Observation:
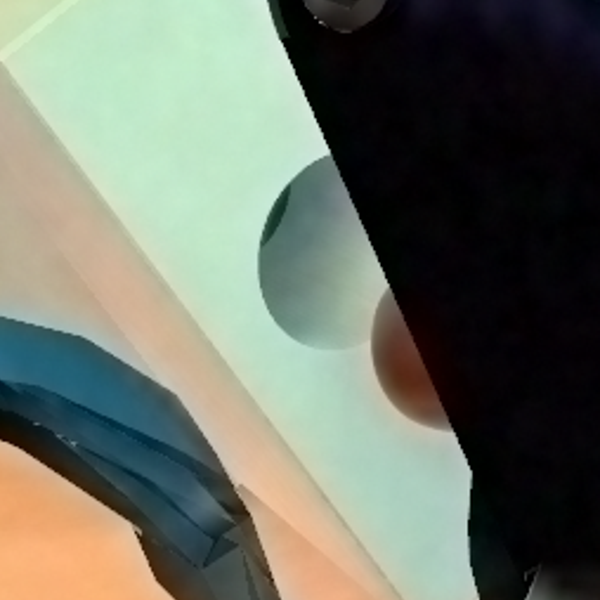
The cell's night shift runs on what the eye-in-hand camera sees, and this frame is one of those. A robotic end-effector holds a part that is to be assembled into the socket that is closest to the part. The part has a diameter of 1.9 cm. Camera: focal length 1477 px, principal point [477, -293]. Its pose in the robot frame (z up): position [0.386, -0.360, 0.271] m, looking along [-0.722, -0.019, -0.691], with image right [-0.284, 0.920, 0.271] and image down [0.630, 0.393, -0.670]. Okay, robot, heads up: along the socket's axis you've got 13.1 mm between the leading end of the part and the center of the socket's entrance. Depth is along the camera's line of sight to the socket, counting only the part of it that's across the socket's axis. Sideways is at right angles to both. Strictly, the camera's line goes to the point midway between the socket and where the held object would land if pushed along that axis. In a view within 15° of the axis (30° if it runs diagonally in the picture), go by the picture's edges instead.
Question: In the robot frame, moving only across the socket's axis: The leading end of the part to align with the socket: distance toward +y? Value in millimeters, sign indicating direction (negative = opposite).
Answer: -5

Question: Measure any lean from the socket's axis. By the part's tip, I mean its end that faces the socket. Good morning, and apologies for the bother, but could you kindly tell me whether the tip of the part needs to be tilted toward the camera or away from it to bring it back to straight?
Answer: Away

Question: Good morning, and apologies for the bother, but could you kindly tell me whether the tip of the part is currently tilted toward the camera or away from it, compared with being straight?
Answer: Toward

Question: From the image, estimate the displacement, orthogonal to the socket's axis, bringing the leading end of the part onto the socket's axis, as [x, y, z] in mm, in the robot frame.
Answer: [-4.6, -4.9, 5.3]

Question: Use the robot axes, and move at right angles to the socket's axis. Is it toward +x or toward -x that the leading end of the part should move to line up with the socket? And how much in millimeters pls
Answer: 5 mm -x

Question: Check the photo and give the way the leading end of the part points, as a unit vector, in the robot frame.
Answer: [0.01, -0.54, -0.84]

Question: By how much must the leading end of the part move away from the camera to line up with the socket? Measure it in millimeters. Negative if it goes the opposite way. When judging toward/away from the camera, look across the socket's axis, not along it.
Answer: -6

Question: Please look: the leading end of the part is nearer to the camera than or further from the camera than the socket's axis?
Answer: further

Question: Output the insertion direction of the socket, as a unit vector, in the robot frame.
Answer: [-0.39, -0.48, -0.78]

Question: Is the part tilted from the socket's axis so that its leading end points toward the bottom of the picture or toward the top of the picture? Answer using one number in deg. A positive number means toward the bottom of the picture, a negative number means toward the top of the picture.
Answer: 23

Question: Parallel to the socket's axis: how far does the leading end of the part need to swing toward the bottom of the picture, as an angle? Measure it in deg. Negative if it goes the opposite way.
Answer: -23

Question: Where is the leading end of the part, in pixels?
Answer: [415, 345]

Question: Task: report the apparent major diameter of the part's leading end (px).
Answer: 155

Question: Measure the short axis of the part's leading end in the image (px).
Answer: 101

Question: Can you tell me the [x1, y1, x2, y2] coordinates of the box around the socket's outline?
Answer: [258, 149, 428, 350]

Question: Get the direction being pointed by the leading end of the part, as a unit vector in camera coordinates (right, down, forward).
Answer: [-0.73, 0.36, 0.59]

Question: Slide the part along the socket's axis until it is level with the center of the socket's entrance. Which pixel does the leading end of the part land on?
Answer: [361, 316]
